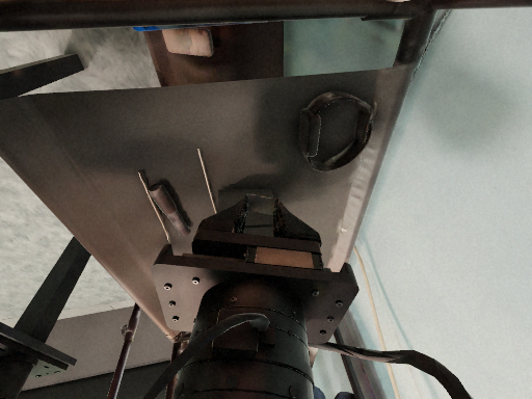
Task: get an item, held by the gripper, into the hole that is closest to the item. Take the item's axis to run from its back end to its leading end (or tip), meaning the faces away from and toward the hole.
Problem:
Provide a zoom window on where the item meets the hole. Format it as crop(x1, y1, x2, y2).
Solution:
crop(190, 170, 300, 280)
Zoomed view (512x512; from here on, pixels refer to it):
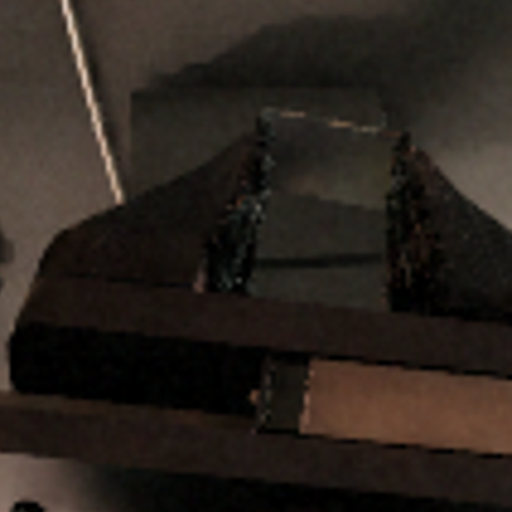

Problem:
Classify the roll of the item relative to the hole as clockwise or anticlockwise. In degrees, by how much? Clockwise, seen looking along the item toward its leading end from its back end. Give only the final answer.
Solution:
Clockwise, 19°

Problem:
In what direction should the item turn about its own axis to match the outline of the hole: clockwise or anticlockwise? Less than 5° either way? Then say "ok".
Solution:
Anticlockwise

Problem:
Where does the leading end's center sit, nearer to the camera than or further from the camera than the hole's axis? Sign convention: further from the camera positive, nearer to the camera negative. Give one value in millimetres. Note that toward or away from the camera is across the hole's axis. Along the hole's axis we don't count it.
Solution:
-0.4

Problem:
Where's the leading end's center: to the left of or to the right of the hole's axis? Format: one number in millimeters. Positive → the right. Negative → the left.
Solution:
-0.3

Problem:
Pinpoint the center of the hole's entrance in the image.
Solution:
(319, 262)

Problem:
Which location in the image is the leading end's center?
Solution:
(326, 198)

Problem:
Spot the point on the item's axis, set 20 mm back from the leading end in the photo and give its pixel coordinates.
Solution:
(335, 121)

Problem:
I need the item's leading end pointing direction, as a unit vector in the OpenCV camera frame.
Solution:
[-0.11, 0.78, 0.62]

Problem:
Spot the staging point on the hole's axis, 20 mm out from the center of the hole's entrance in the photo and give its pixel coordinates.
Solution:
(328, 193)

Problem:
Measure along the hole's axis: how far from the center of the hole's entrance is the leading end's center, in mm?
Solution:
18.8 mm

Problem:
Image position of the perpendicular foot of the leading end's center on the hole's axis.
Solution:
(328, 197)

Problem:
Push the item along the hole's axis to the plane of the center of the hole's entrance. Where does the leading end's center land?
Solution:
(318, 263)
